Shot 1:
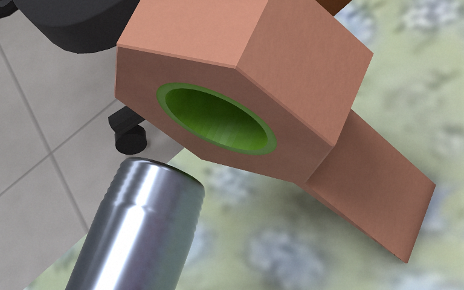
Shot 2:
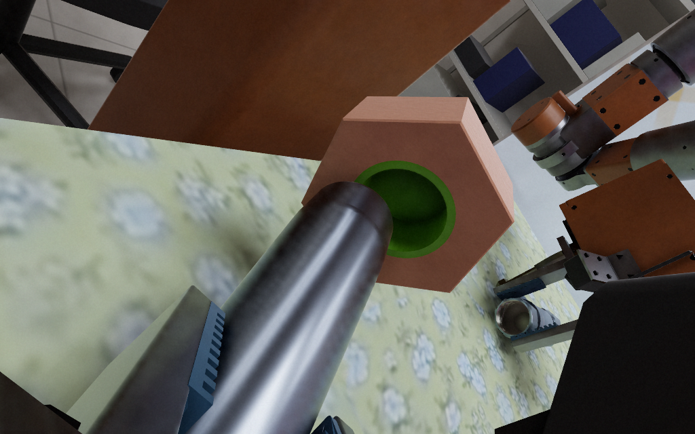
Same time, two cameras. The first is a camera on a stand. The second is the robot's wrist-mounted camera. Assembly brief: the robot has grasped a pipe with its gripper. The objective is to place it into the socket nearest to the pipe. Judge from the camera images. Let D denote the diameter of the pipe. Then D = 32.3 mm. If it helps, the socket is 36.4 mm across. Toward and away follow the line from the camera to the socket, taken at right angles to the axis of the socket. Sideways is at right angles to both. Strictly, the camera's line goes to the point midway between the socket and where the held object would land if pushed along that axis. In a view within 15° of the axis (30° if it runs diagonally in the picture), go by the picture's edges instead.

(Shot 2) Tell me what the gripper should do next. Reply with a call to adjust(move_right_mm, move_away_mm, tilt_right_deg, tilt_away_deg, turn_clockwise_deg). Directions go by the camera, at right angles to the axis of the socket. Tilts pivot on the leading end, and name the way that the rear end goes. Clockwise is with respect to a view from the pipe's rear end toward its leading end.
adjust(14.4, 1.7, 0, -6, 0)
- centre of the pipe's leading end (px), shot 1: (164, 175)
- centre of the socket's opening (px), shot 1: (215, 120)
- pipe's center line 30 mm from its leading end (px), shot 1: (131, 260)
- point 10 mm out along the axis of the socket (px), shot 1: (203, 146)
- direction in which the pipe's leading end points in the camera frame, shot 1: [0.32, -0.89, 0.31]
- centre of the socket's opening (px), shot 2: (399, 212)
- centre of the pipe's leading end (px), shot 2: (353, 216)
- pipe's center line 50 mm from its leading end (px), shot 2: (291, 319)
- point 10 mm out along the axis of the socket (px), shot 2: (394, 224)
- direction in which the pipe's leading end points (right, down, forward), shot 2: [0.34, -0.54, 0.77]
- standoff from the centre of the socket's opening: 2.06 cm
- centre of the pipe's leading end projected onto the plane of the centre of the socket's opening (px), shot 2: (368, 191)
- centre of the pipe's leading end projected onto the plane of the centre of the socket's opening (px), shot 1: (190, 123)
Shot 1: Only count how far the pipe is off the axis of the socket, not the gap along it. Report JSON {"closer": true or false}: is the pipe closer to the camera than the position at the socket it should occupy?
{"closer": false}
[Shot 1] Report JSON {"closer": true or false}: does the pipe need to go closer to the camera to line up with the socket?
{"closer": true}
